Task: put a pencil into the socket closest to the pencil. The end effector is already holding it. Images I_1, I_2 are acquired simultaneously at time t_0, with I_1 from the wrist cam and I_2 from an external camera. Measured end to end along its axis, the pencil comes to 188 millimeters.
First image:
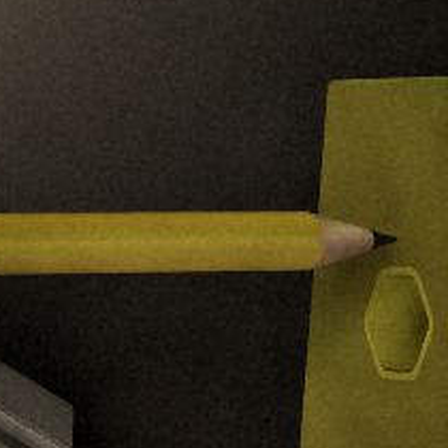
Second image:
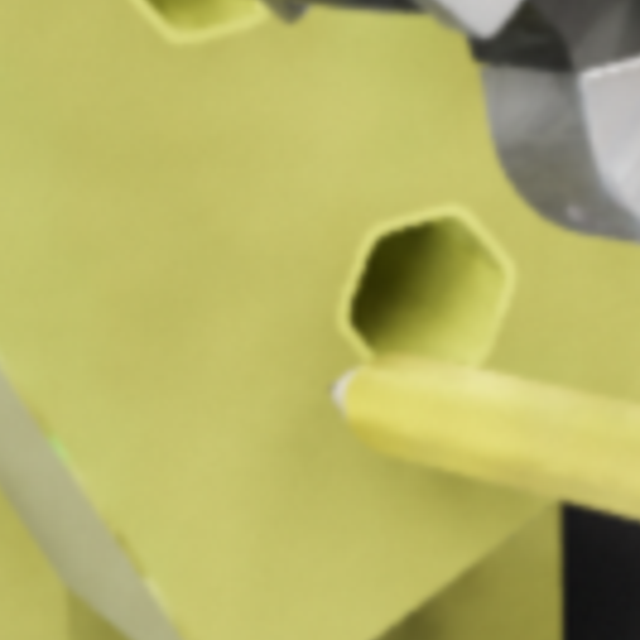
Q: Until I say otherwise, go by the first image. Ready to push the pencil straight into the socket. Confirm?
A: Not yet. Swing the pencil's rear end 5 deg up in the image and 10 deg farther from the camera, pivoting on its leading end. Shift the pencil 9.6 mm down in the image. Then push it straight in.
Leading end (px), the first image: (395, 239)
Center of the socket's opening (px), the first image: (397, 323)
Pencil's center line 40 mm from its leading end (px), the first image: (83, 243)
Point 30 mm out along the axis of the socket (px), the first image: (142, 303)
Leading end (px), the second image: (332, 388)
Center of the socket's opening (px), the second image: (427, 296)
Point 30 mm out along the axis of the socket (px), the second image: (592, 404)
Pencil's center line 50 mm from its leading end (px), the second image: (583, 448)
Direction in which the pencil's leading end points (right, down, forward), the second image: [-0.38, -0.12, 0.92]
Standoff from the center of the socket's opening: 0.3 mm
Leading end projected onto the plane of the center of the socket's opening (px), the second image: (330, 387)
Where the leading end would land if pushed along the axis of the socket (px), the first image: (397, 239)

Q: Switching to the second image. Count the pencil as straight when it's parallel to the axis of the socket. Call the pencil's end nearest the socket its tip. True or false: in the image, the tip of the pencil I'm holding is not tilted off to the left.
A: True
